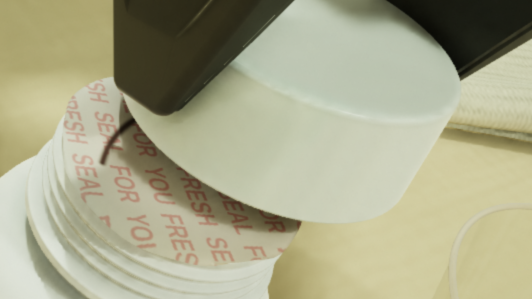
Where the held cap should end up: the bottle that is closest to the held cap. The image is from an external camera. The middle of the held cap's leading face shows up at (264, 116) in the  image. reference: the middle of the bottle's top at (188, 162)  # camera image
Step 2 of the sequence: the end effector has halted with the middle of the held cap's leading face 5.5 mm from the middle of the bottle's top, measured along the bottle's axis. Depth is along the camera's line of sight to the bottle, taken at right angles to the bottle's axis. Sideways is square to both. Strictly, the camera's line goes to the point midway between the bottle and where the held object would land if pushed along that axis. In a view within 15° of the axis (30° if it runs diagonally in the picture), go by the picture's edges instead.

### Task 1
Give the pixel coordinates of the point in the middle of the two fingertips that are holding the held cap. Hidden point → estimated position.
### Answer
(284, 96)

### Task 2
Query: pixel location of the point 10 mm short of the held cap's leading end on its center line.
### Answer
(291, 61)

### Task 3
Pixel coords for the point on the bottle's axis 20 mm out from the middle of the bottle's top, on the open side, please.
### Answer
(250, 52)

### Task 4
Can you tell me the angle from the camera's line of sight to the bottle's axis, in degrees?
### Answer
53°

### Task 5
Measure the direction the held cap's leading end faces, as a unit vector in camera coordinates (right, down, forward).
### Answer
[-0.31, 0.80, 0.52]

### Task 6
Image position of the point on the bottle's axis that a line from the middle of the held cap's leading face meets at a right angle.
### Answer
(204, 133)

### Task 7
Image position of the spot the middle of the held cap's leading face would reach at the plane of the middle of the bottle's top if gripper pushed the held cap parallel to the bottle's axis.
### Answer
(248, 143)

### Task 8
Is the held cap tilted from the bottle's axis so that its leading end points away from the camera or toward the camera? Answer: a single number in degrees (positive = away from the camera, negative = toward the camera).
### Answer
-2

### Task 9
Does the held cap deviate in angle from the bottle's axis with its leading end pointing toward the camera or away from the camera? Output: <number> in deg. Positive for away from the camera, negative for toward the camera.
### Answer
-2

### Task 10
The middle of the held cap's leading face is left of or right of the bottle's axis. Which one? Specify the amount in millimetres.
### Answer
Right, 6 mm

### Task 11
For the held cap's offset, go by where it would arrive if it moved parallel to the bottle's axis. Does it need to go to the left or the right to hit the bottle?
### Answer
left

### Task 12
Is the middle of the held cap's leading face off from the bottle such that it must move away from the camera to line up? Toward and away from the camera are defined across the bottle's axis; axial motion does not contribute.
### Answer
No

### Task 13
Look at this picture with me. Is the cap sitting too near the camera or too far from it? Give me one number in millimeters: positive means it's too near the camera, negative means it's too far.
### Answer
-12 mm
